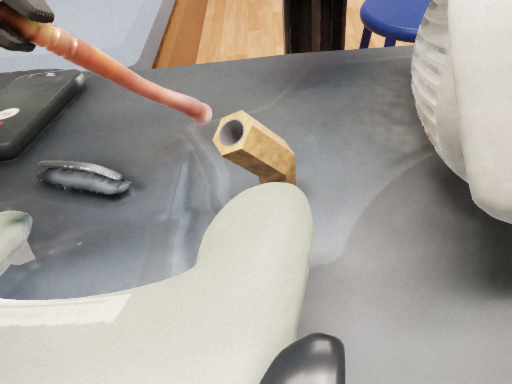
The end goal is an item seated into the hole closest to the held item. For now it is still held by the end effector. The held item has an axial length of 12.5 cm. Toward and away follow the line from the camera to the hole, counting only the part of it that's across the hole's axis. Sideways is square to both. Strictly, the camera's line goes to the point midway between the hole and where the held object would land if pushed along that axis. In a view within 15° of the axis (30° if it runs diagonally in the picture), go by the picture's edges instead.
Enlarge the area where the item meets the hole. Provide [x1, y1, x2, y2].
[130, 50, 260, 180]
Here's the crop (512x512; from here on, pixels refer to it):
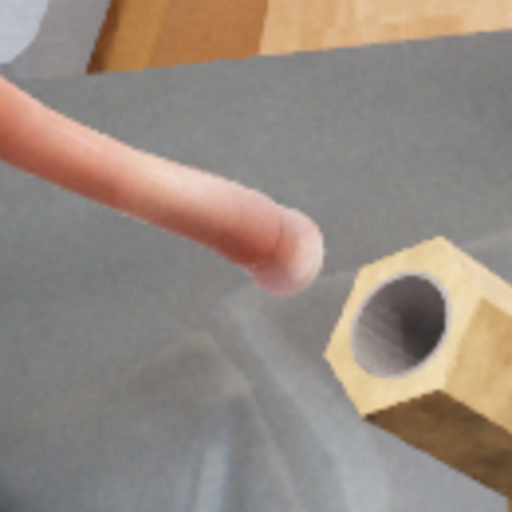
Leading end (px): (294, 259)
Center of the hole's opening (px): (399, 326)
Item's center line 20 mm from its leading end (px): (171, 197)
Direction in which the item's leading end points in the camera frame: [0.57, 0.20, 0.80]
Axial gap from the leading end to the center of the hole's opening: 19.7 mm
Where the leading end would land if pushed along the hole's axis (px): (398, 324)
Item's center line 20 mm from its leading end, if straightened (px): (171, 181)
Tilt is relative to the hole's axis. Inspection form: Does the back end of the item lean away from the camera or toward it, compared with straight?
The back end leans 4° toward the camera.
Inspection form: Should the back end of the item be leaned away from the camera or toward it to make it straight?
The back end should be leaned 4° away from the camera.
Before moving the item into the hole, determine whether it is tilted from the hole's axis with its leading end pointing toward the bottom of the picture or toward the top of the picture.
Up
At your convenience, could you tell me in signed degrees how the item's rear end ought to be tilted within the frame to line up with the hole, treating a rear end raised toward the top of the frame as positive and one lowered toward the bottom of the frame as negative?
+4°
